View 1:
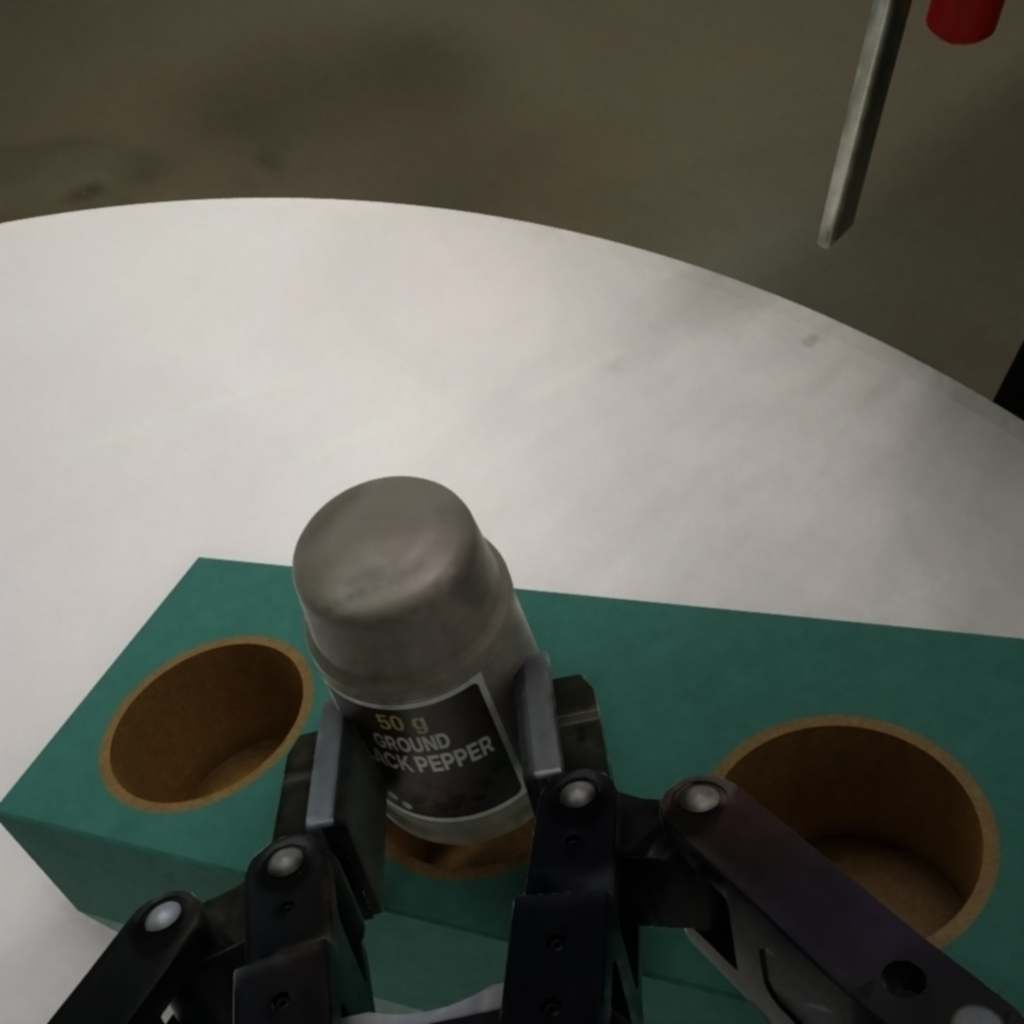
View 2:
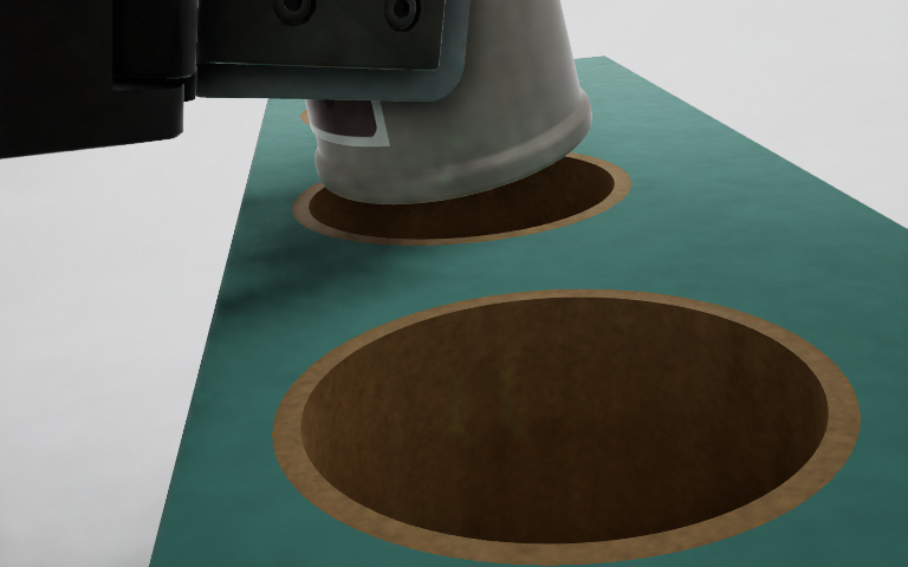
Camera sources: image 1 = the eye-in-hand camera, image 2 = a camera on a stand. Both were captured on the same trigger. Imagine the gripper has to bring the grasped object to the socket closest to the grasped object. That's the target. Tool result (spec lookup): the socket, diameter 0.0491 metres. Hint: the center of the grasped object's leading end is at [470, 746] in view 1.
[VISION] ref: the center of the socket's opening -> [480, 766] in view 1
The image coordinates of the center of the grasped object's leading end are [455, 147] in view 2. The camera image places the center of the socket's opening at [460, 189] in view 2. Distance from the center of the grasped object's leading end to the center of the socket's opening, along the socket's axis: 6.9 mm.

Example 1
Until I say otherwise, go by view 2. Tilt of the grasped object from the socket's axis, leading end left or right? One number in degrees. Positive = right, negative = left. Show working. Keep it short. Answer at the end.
Leading end at [455, 147]
10 mm back along its center line: [442, 87]
If it were straight, that would be at [449, 84]
The difference has a component of 7.6 px left
At about 6.44 px/mm, that's 7.6 / 6.44 = 1.2 mm
Its tail end leans asin(1.2 / 10) = 7° that way, so its leading end points right
Final answer: +7

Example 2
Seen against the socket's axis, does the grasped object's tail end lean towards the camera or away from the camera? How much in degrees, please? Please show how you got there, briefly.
If it were straight, the grasped object would be seen about 77° from end-on
It's seen about 70° from end-on
Its tail end leans 77 - 70 = 7° towards the camera, so its leading end points away from the camera
Final answer: Towards, 7°

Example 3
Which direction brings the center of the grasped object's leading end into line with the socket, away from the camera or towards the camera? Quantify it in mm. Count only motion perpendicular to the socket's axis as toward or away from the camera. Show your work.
View 2: leading end at [455, 147], socket at [460, 189]
View 1: leading end at [470, 746], socket at [480, 766]
Let g be the gap along the axis, d the offset away from view 2's camera, and s the offset to the right in view 2
s ≈ -0.3 mm
In view 2 it looks 6.8 mm out along the axis: 0.96 g + 0.27 d = 6.8
In view 1 it looks -0.6 mm across the axis (right is positive): -0.69 d + 0.72 s = -0.6
Solving: g = 6.9 mm, d = 0.6 mm
Final answer: Towards, 0.6 mm

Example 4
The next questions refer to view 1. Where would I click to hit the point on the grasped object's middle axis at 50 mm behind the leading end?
[410, 605]

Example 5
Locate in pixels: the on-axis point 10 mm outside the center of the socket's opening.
[468, 736]

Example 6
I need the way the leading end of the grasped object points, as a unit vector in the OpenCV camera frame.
[0.18, 0.66, 0.73]

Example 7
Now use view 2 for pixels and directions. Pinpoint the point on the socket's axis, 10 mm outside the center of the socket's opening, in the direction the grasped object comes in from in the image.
[455, 128]

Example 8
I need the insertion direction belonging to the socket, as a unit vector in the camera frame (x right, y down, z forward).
[0.08, 0.93, 0.35]

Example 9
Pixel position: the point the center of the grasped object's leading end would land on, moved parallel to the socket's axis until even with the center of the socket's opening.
[458, 189]

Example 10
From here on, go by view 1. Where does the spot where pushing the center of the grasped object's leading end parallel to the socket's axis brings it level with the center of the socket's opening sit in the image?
[478, 767]
